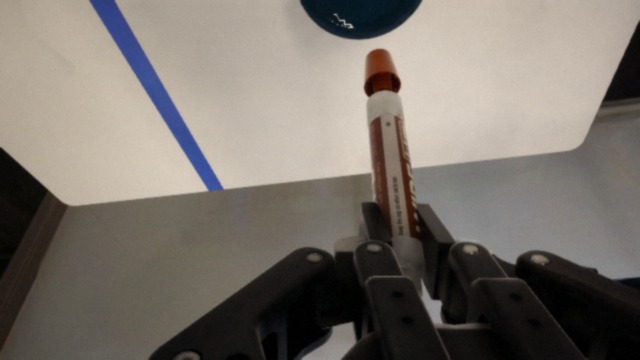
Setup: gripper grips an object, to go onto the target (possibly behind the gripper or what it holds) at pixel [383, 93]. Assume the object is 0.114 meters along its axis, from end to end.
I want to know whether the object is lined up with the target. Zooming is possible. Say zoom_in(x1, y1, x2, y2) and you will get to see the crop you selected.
zoom_in(340, 60, 440, 160)
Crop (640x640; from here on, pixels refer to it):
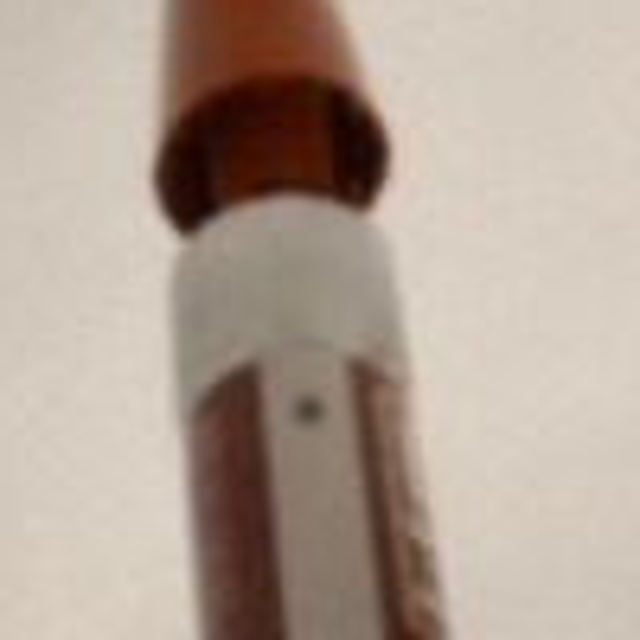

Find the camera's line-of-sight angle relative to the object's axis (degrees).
42 degrees

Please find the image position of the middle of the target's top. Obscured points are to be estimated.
(278,216)

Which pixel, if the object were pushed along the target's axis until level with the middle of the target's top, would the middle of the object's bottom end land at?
(277,259)

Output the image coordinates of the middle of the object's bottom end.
(280,281)

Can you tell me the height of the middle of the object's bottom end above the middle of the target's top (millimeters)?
3 mm

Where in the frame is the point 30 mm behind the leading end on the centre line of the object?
(312,564)

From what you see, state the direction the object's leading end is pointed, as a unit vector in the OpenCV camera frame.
[0.02, -0.79, 0.61]

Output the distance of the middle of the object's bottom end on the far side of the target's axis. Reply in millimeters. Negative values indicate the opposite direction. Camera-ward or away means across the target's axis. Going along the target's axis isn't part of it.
4

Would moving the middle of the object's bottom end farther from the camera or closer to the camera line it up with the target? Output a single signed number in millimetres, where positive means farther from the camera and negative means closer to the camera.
-4

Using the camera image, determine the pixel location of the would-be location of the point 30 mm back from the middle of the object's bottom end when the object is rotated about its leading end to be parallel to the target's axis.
(320,556)

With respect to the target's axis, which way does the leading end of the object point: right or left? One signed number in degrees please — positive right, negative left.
1
